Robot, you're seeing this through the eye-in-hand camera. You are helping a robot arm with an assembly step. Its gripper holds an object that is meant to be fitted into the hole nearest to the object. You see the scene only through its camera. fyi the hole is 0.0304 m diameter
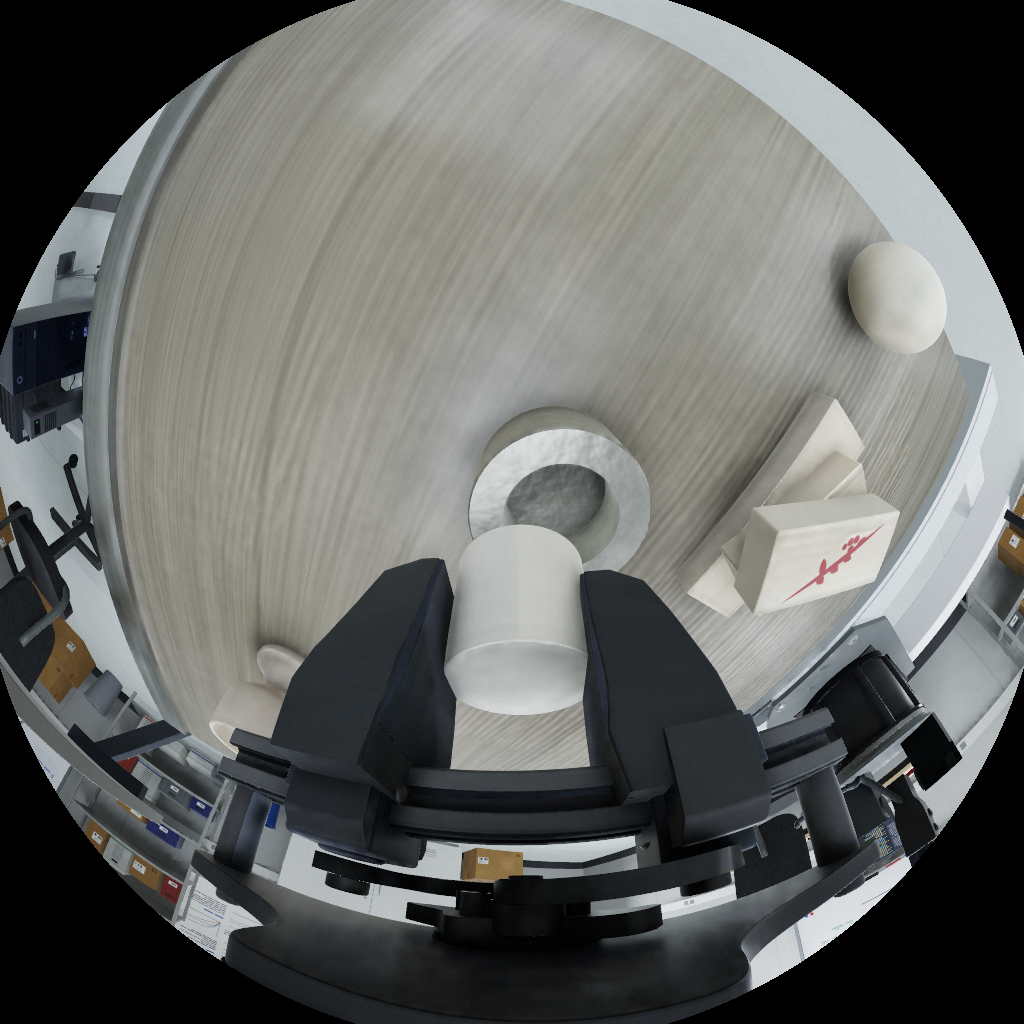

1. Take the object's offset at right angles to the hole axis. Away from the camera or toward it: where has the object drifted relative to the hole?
Away from it
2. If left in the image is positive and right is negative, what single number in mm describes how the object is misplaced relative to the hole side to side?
+11.4 mm
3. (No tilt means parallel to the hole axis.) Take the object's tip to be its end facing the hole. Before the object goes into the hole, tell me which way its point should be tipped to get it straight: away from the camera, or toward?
Away
